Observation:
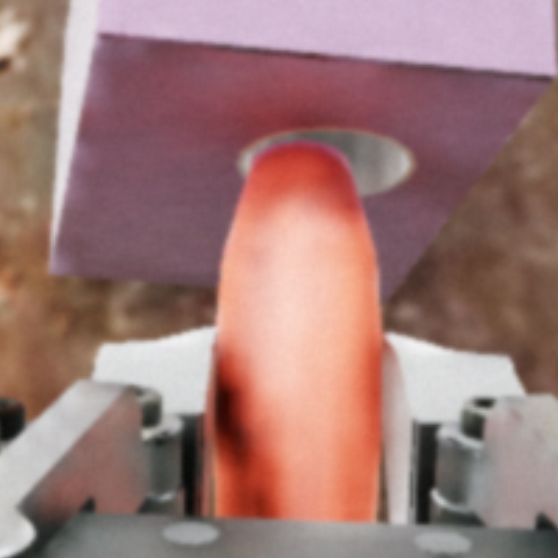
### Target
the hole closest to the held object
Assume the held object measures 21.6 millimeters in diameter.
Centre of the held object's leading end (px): x=300, y=167
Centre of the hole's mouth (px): x=326, y=165
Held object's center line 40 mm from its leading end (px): x=297, y=431
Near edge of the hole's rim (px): x=326, y=130
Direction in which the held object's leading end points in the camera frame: [0.05, -0.85, 0.52]
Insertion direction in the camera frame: [0.04, -0.92, 0.38]
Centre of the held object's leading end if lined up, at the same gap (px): x=325, y=202
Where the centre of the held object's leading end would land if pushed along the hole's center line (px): x=301, y=128
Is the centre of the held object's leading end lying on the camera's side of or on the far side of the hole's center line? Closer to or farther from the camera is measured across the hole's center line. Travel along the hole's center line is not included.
Camera's side
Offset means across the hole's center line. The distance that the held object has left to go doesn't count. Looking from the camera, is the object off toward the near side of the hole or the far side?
Near side
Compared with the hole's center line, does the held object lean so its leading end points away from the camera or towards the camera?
Away
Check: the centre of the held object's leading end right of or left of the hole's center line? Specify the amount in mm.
Left, 3.6 mm
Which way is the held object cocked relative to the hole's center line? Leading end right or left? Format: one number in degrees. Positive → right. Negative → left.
0.0
